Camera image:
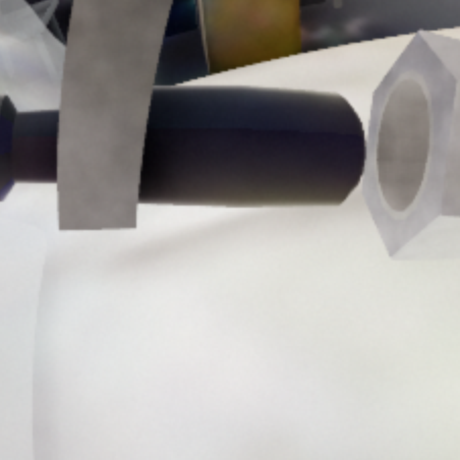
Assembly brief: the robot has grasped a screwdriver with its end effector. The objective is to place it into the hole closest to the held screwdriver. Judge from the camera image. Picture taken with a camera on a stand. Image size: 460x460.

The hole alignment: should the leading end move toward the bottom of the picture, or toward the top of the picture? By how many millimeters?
Up, 3 mm
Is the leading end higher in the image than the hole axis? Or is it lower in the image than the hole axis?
Lower
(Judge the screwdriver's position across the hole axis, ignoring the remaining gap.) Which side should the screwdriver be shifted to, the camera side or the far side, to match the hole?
The camera side, 7 mm.
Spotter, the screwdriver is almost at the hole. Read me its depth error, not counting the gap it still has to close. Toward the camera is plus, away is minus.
-7 mm
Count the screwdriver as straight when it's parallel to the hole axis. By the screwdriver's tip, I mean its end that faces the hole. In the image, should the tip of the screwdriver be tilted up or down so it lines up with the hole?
down
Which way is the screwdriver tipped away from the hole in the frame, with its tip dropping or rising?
rising
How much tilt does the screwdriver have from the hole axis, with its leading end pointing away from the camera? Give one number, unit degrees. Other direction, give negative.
+6
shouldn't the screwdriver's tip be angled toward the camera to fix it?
yes
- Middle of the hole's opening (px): (400, 144)
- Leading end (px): (349, 150)
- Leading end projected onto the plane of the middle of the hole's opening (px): (388, 154)
